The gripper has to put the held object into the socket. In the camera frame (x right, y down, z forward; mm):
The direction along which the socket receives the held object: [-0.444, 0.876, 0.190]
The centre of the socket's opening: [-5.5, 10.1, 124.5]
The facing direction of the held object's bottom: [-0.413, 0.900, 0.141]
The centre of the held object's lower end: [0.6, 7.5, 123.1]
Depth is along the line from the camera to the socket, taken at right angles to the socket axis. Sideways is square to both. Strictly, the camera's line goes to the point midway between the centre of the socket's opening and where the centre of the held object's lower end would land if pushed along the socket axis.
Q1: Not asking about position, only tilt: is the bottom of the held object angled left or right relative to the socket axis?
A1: Right

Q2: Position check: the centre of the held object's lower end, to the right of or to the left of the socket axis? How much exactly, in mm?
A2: Right, 4 mm

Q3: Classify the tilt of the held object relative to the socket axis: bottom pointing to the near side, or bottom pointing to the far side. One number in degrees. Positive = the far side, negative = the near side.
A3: -2.8
